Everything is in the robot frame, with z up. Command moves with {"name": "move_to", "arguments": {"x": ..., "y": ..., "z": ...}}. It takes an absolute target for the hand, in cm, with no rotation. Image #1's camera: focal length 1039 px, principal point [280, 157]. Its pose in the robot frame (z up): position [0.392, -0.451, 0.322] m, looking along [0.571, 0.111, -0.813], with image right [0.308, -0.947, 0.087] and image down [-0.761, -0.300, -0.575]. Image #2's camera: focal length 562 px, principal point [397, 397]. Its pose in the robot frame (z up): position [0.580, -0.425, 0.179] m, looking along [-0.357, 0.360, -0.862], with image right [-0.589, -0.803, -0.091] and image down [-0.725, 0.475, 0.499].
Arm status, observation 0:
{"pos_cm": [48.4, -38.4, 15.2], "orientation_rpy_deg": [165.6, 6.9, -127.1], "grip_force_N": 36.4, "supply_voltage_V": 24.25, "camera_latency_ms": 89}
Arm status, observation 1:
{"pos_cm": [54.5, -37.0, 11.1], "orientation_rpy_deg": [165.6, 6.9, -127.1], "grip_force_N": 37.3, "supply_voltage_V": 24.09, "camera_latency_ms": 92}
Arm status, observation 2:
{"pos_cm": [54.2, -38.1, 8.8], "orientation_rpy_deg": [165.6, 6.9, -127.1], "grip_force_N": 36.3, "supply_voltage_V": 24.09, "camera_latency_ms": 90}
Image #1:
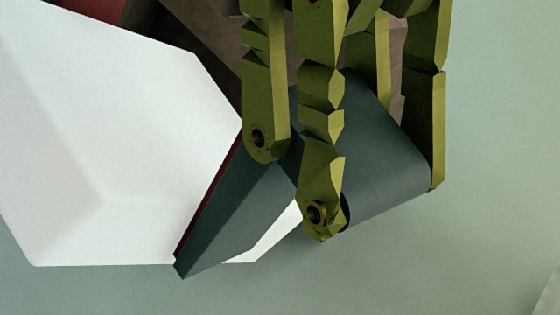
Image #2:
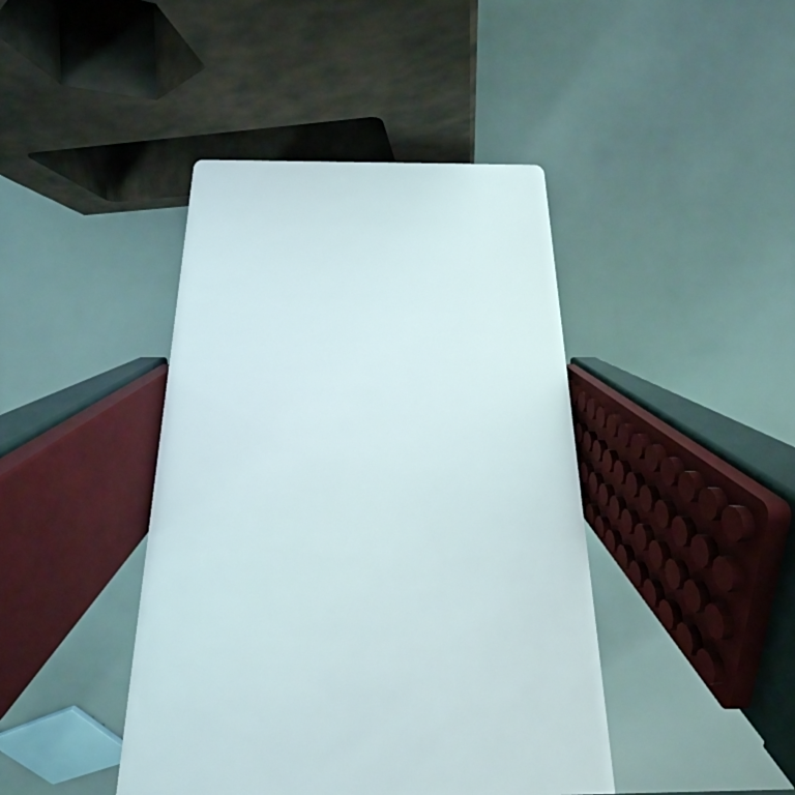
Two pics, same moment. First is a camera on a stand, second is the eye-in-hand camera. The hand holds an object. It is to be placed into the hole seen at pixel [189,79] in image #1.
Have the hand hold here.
{"name": "move_to", "arguments": {"x": 54.2, "y": -38.1, "z": 8.8}}
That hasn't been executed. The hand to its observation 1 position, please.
{"name": "move_to", "arguments": {"x": 54.5, "y": -37.0, "z": 11.1}}
